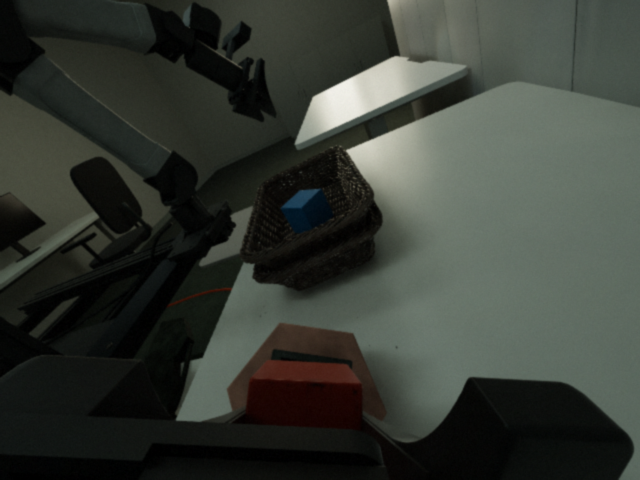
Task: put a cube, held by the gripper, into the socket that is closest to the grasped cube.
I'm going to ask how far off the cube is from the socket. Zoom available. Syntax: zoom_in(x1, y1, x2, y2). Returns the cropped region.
zoom_in(220, 300, 400, 480)
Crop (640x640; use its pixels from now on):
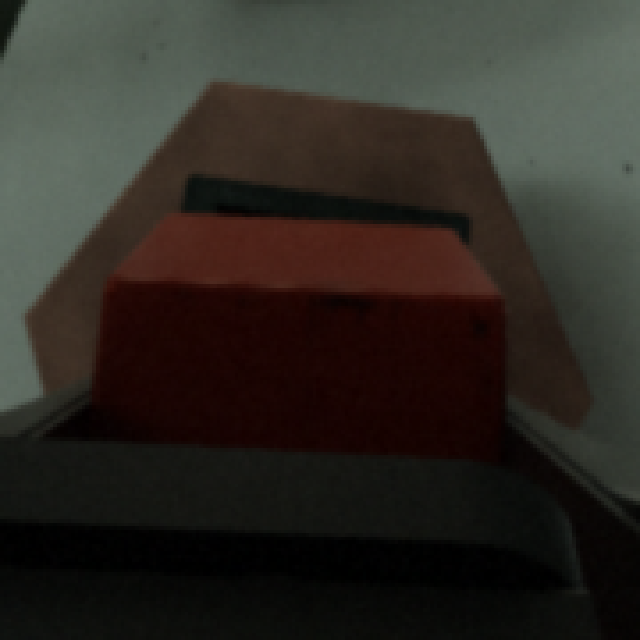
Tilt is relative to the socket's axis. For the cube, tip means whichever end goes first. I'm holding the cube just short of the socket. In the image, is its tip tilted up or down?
Up
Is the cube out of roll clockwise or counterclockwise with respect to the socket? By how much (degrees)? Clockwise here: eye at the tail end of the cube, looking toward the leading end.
5° counterclockwise
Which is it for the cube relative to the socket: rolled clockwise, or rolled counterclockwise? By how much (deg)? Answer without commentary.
5° counterclockwise
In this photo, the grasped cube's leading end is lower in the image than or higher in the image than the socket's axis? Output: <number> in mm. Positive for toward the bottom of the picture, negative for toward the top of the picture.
-2.4
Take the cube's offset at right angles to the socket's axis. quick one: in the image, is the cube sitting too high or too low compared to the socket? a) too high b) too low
a
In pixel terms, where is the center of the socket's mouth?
x=307, y=359
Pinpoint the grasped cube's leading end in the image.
x=301, y=383
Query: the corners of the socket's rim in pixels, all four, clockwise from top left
x=206, y=202, x=446, y=237, x=419, y=532, x=154, y=492
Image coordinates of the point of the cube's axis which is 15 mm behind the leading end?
x=299, y=416
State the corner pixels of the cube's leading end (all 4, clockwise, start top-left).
x=166, y=211, x=455, y=226, x=446, y=570, x=132, y=555
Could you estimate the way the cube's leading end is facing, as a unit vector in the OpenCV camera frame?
[-0.03, 0.26, 0.96]
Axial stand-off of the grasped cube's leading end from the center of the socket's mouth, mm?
Unclear from nearly end-on: about 29 to 52 mm. A look from the side would settle it.
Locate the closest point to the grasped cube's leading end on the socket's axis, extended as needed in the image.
x=305, y=400
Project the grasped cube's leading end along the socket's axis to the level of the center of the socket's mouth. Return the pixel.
x=303, y=345
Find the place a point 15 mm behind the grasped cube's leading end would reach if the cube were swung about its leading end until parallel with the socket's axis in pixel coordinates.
x=299, y=405
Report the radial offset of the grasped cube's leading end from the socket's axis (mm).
2.6
